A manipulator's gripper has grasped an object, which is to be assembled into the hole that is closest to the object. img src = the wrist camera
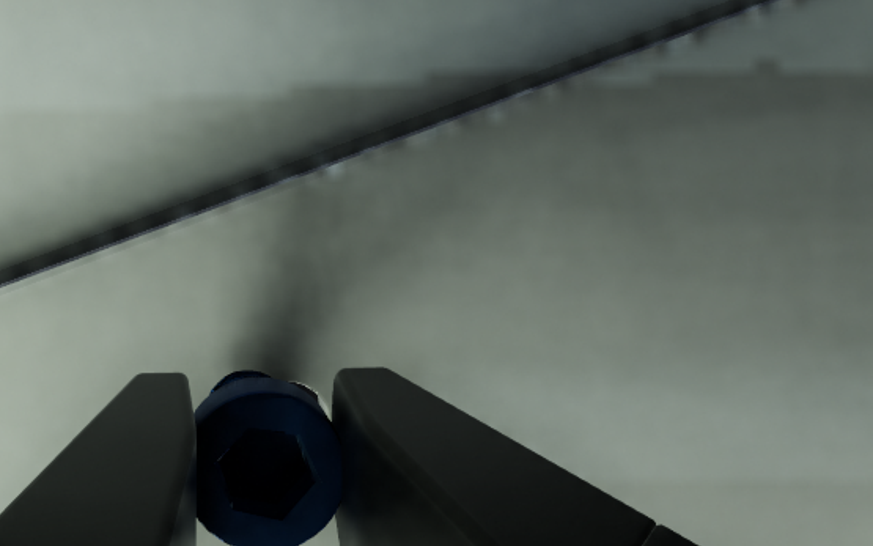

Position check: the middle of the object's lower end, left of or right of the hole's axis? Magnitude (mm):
Left, 4 mm

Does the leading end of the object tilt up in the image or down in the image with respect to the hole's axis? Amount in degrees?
Up, 1°

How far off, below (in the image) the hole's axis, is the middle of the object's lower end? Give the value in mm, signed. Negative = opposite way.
-2

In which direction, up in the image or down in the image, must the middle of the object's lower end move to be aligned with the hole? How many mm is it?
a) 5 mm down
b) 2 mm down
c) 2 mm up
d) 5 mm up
b

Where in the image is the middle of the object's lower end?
[246, 410]

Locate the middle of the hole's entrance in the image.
[285, 426]

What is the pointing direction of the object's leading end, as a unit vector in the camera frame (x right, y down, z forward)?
[0.03, -0.09, 1.00]

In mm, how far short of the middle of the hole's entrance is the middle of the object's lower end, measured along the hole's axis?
Hard to tell when looking along the axis: about 0 to 12 mm. A look from the side would help.

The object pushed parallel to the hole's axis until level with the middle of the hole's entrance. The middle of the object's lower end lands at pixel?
[245, 403]

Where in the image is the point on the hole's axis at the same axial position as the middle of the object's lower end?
[288, 433]
